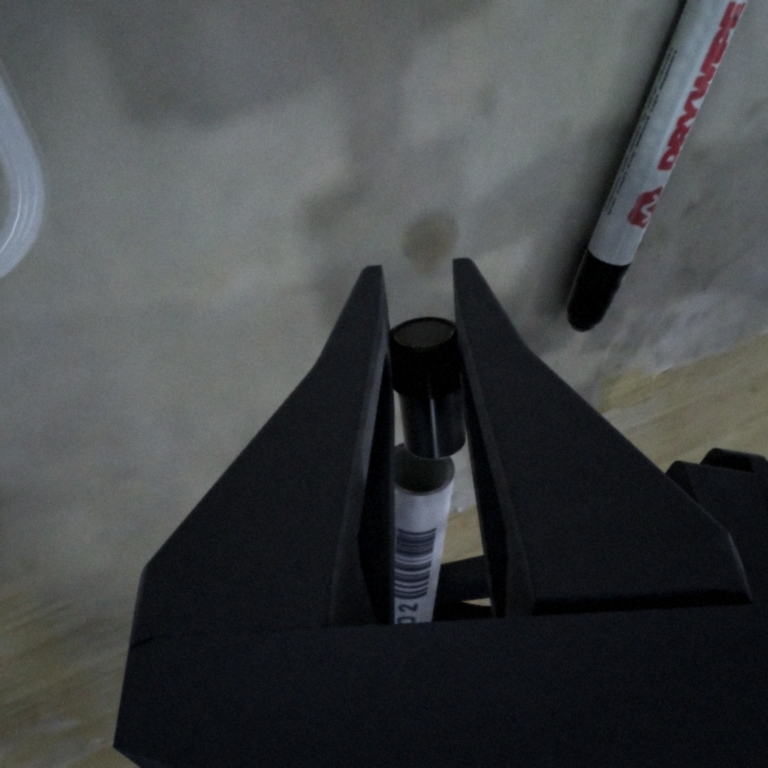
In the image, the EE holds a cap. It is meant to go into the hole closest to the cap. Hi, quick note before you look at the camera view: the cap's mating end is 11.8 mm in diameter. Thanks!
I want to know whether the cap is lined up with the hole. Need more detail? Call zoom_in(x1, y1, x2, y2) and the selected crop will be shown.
zoom_in(300, 240, 590, 530)
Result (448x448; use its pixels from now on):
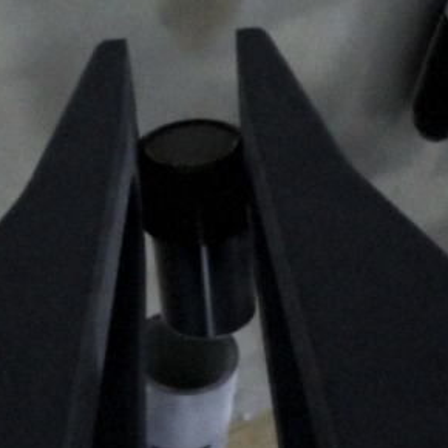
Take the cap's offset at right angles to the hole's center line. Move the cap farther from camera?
No
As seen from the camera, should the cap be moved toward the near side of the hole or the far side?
near
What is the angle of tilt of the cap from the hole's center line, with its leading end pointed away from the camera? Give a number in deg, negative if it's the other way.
-11
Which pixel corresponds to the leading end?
[209, 312]
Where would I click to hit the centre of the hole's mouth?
[183, 351]
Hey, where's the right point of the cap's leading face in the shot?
[257, 311]
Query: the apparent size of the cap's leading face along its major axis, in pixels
96 px
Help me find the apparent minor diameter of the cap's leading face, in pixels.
56 px
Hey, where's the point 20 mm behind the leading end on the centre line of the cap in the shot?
[194, 171]
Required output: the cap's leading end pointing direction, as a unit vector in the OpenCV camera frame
[0.12, 0.85, 0.52]
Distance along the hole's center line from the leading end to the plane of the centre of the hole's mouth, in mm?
5.0 mm
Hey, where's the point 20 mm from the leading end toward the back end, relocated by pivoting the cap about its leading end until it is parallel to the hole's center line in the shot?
[224, 191]
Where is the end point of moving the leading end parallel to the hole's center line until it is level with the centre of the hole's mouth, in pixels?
[205, 339]
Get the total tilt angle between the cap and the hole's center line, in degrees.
15 degrees
